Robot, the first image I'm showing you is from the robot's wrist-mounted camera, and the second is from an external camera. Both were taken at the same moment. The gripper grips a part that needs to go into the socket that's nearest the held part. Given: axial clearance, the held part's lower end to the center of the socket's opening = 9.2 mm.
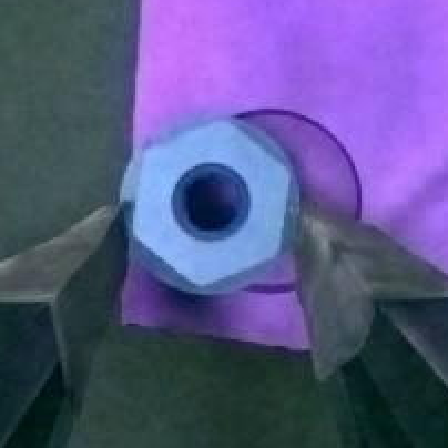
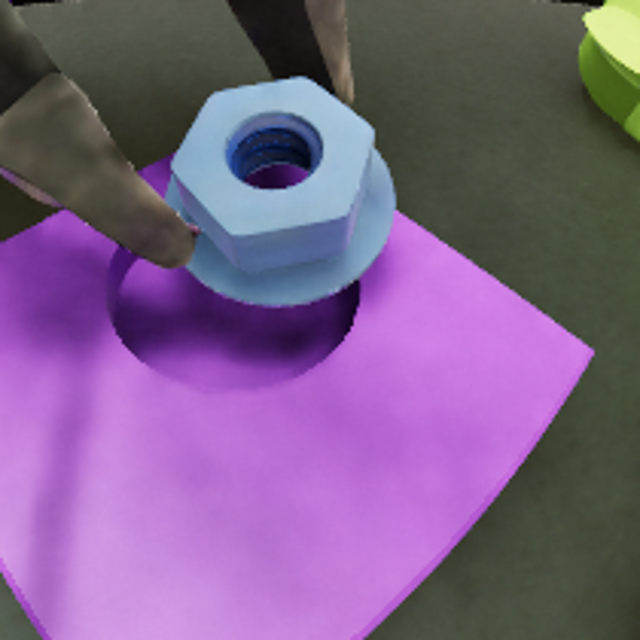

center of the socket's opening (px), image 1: x=265, y=202
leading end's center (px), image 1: x=210, y=203
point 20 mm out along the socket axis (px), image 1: x=254, y=210
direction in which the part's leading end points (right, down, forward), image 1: [-0.06, 0.03, 1.00]
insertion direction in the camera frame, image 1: [0.17, -0.06, 0.98]
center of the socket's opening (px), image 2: x=232, y=276
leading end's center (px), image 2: x=279, y=200
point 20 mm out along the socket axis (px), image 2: x=229, y=175
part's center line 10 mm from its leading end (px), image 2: x=274, y=159
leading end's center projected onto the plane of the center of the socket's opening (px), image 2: x=276, y=242
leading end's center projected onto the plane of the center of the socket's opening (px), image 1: x=220, y=201
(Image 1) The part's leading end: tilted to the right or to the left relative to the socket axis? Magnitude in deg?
13 deg left
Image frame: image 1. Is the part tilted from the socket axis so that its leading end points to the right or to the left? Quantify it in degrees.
13 deg left
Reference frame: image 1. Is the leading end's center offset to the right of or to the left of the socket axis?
left
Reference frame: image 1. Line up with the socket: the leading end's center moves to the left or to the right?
right
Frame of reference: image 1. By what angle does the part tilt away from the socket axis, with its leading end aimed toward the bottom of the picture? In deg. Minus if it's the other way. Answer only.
5
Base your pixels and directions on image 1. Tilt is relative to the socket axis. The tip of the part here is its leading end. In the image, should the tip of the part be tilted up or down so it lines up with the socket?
up
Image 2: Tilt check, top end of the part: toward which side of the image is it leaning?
Left
